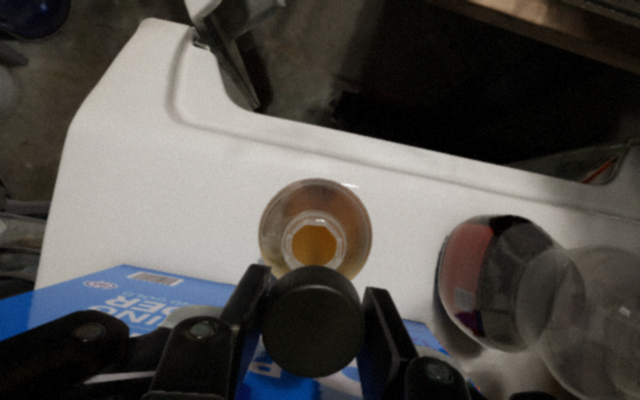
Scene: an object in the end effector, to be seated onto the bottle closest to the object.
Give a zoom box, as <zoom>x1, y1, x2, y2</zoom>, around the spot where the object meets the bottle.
<zoom>200, 170, 430, 400</zoom>
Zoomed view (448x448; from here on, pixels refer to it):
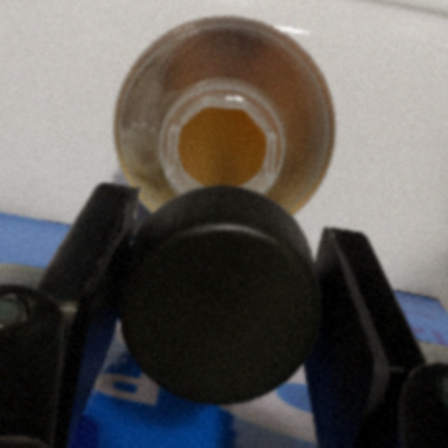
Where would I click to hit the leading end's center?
[220, 273]
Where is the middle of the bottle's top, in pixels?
[221, 156]
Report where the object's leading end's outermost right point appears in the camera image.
[314, 273]
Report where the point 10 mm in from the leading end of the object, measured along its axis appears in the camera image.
[220, 306]
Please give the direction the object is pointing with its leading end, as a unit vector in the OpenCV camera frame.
[-0.01, -0.17, 0.99]
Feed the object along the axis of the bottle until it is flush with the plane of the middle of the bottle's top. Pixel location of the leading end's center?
[224, 223]
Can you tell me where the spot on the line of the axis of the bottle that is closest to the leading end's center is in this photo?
[216, 184]
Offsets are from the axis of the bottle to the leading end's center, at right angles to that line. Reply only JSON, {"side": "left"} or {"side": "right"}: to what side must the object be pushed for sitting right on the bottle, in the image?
{"side": "left"}
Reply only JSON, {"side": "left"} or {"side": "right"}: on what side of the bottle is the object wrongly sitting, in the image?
{"side": "right"}
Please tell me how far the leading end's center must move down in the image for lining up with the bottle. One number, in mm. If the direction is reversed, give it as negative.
-14.2
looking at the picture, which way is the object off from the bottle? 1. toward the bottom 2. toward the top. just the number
1
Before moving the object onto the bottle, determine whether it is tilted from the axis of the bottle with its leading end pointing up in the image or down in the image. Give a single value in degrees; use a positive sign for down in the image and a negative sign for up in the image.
-10
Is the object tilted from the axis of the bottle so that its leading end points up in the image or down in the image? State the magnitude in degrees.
10° up
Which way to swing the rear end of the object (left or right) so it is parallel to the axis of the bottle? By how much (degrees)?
1° left
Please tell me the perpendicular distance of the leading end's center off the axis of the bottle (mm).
14.3
